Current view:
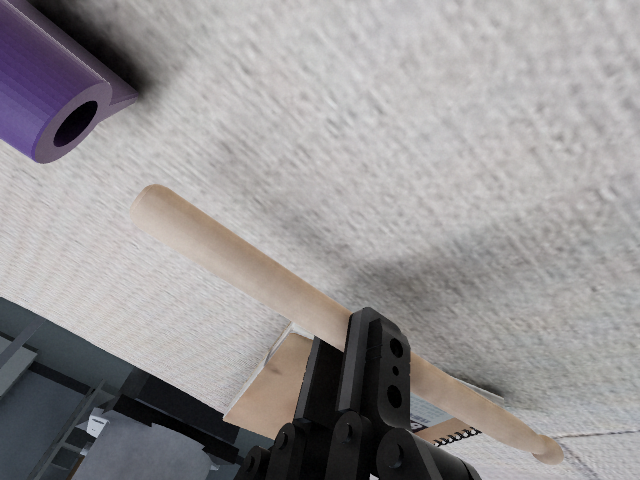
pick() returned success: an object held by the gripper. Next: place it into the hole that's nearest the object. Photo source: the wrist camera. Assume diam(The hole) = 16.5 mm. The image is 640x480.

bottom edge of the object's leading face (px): (125, 214)
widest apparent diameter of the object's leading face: 43 px
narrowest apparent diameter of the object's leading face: 5 px
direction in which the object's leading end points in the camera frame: [-0.76, -0.55, -0.35]

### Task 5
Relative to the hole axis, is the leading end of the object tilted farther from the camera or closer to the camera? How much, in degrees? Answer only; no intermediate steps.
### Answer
0°
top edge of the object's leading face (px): (150, 180)
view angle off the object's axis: 84°
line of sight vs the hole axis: 73°

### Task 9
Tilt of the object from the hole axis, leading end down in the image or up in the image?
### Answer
down

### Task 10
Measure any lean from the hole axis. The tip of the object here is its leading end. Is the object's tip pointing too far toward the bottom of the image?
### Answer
Yes
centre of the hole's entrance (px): (76, 124)

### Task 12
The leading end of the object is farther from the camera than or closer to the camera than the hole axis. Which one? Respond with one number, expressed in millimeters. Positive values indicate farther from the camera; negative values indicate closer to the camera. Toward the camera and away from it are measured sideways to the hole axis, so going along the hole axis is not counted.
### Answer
0.4
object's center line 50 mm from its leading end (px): (272, 281)
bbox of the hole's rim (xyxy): [53, 100, 97, 147]
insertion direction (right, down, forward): [-0.72, -0.59, -0.35]
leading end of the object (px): (138, 197)
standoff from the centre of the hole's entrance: 23.8 mm
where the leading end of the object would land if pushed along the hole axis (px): (59, 142)
